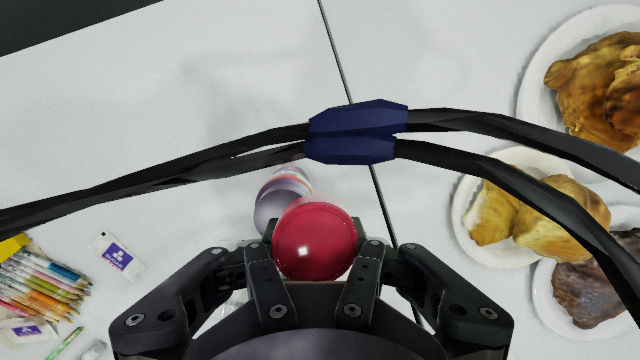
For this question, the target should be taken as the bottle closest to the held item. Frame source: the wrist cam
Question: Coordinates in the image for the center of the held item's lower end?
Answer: [314, 231]

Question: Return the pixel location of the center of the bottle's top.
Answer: [282, 217]

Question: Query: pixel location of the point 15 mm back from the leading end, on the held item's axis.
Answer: [314, 239]

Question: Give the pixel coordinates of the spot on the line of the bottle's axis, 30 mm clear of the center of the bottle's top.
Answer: [279, 234]

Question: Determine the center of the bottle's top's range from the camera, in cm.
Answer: 19.4 cm

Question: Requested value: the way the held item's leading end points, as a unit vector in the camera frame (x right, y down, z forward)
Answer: [-0.03, -0.13, 0.99]

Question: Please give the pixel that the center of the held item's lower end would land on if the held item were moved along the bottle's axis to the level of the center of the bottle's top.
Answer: [313, 223]

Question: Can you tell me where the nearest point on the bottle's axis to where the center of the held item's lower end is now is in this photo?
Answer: [281, 224]

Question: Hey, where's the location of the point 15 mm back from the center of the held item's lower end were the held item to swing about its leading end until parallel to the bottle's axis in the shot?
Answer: [315, 240]

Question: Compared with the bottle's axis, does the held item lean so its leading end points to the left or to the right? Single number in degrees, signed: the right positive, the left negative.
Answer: 1.7

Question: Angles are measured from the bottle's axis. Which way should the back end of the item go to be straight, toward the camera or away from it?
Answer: Away from the camera, by 4.2°.

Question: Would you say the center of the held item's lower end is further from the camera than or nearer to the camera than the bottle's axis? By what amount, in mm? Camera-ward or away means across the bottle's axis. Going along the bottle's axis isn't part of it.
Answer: 4 mm further

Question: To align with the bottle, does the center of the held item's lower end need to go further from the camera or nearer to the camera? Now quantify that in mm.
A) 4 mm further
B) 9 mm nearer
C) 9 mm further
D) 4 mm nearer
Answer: D
